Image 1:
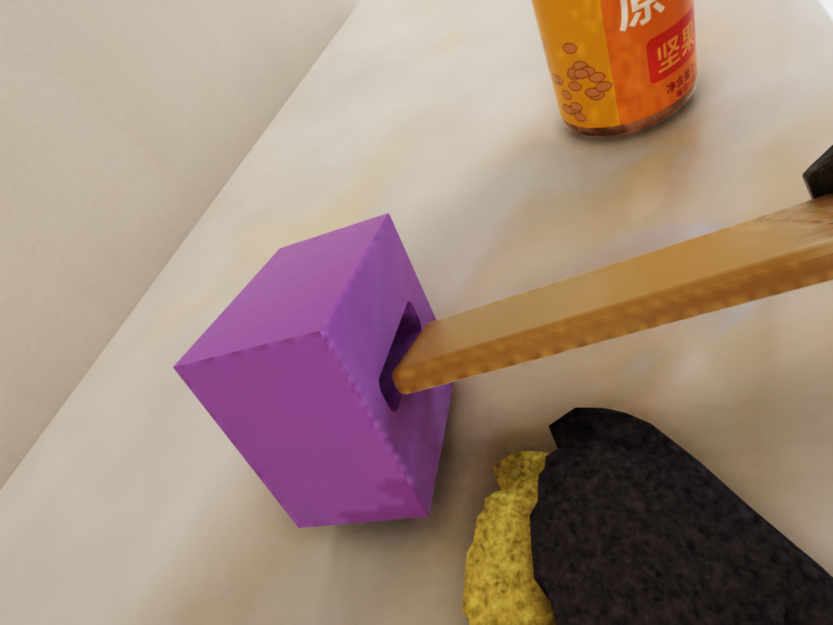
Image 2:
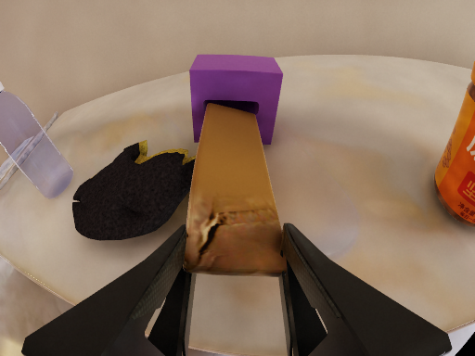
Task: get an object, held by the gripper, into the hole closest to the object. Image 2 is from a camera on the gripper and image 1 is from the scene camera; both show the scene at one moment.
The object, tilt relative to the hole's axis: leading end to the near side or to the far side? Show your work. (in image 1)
If it were straight, the object would be seen about 68° from end-on
It's seen about 66° from end-on
Its back end leans 68 - 66 = 2° to the near side, so its leading end points to the far side
Final answer: Far side
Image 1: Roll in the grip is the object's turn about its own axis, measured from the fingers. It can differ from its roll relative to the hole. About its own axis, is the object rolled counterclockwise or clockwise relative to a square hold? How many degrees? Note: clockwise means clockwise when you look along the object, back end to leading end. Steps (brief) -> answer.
Across its leading end, its midline runs from (407, 346) to (416, 367)
Square in the fingers, that would run from (406, 348) to (417, 365)
So it's rolled about 17° clockwise
Final answer: Clockwise, 17°
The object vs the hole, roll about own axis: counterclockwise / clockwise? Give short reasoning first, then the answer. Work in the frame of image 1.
Across its leading end, its midline runs from (407, 346) to (416, 367)
Matched to the hole, that would run from (406, 347) to (417, 365)
So it's rolled about 14° clockwise
Final answer: Clockwise
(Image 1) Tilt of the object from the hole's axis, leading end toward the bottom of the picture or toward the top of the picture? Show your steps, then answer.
Leading end at (411, 356)
50 mm back along its center line: (553, 314)
If it were straight, that would be at (557, 326)
The difference has a component of 12.1 px toward the top of the picture
At about 3.23 px/mm, that's 12.1 / 3.23 = 3.7 mm
Its back end leans asin(3.7 / 50) = 4° that way, so its leading end points toward the bottom of the picture
Final answer: Down
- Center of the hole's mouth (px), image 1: (402, 351)
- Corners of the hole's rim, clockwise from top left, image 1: (409, 297), (422, 326), (395, 418), (376, 384)
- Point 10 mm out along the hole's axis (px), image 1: (429, 345)
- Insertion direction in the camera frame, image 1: [-0.91, 0.22, 0.35]
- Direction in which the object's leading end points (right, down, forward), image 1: [-0.88, 0.29, 0.37]
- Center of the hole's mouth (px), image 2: (231, 107)
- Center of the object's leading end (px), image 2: (231, 111)
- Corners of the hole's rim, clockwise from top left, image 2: (202, 99), (259, 101), (257, 115), (203, 113)
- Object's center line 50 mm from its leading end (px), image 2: (232, 141)
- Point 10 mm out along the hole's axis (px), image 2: (231, 112)
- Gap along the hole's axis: 2.2 mm
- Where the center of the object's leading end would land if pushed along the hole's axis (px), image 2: (231, 110)
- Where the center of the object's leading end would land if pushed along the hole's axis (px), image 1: (406, 358)
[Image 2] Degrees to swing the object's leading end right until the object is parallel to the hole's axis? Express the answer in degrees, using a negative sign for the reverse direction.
1
